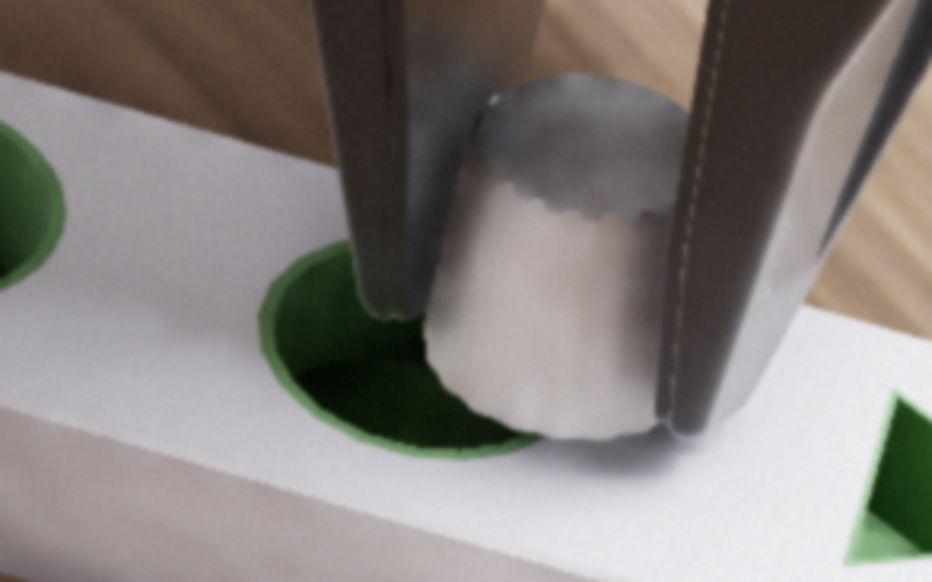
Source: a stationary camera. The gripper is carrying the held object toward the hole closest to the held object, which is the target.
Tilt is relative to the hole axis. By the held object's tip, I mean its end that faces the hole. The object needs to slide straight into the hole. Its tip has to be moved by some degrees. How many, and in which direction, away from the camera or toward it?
2 degrees, away from the camera.
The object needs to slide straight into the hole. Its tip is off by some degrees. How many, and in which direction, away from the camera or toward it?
2 degrees, toward the camera.
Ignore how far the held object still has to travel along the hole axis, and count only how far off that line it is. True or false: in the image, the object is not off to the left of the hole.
True
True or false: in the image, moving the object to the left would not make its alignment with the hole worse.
True
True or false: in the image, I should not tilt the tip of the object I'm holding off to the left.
False
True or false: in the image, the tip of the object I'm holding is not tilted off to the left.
True
